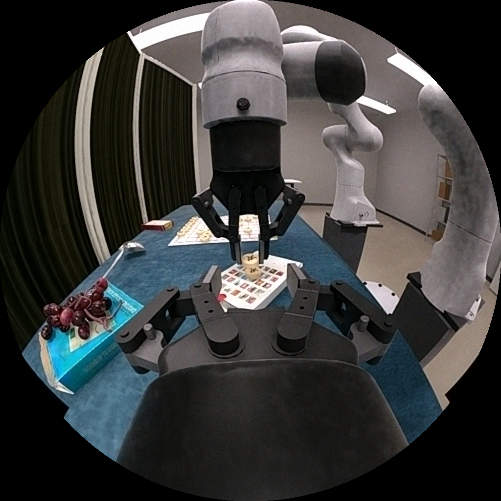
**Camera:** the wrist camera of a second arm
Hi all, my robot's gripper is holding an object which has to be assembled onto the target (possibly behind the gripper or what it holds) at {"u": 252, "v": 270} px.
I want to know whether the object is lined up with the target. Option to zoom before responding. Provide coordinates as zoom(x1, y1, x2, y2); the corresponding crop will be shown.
zoom(210, 240, 310, 340)
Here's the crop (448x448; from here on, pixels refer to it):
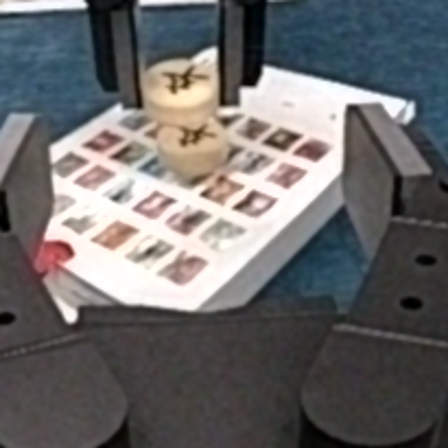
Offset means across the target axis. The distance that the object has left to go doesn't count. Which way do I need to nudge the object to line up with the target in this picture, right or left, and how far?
Right, 3 mm
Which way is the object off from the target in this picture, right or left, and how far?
Left, 3 mm
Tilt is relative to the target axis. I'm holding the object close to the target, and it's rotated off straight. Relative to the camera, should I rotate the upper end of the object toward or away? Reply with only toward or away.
away
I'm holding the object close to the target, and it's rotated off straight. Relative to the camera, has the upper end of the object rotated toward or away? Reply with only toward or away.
toward
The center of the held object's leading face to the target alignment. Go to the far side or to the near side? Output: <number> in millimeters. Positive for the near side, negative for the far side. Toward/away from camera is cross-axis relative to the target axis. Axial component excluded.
-17
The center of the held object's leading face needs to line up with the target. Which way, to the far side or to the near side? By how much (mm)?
far side, 17 mm
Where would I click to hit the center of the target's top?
(192, 134)
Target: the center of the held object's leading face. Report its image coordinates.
(181, 105)
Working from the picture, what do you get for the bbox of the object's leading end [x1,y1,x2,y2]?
[141, 83, 221, 129]
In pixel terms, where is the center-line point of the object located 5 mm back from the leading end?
(180, 92)
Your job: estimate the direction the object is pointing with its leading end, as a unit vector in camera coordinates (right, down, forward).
[0.03, 0.86, 0.51]
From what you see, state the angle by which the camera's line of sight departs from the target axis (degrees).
57.4°
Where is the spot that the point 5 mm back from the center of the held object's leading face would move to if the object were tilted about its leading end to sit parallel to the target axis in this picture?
(180, 92)
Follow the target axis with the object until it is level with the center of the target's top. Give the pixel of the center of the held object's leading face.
(183, 162)
